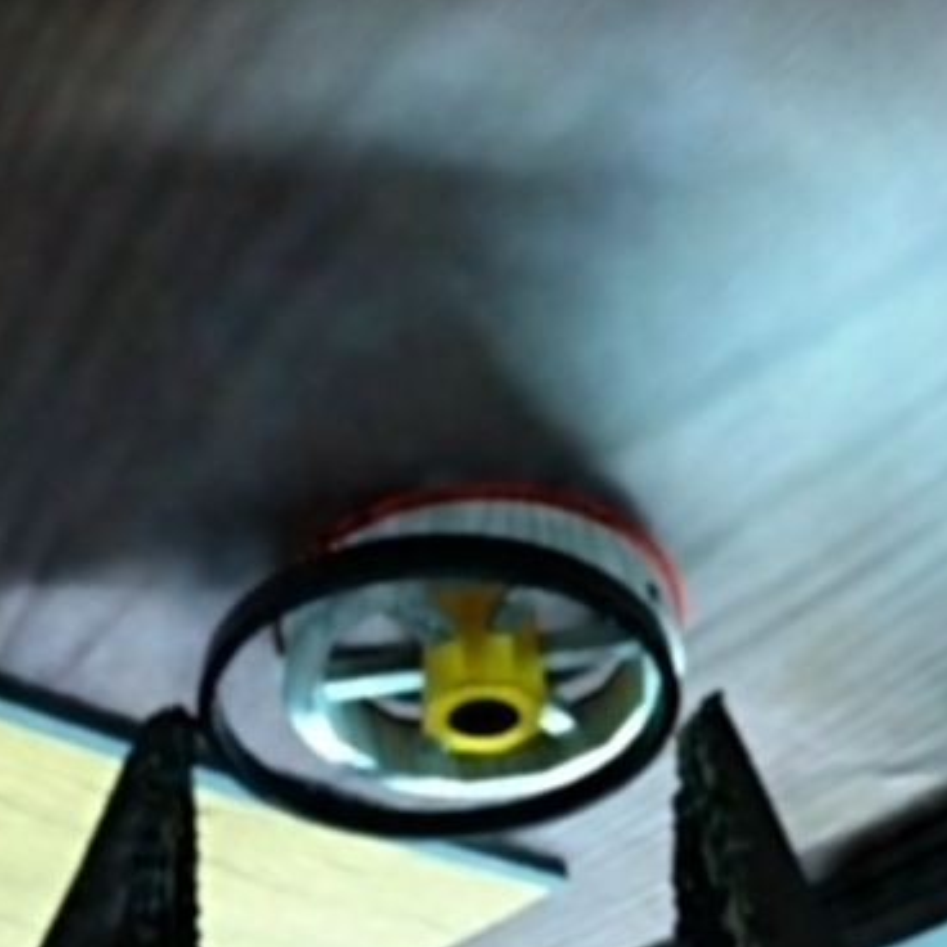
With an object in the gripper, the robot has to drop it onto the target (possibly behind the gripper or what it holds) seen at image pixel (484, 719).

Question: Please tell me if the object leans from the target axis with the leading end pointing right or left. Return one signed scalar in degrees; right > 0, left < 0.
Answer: -1
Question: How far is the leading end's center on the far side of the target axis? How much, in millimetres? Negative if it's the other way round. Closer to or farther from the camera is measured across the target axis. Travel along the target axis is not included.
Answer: -8
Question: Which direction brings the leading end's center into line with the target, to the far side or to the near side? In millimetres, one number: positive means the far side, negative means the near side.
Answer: 8
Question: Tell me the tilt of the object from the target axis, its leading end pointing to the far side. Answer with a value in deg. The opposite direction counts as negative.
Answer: 0
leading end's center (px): (438, 701)
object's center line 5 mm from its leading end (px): (439, 728)
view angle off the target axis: 56 degrees
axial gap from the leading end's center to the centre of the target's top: 2 mm
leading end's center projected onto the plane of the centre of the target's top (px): (438, 692)
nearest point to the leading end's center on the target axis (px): (485, 727)
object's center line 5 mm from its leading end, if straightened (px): (439, 728)
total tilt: 1 degree
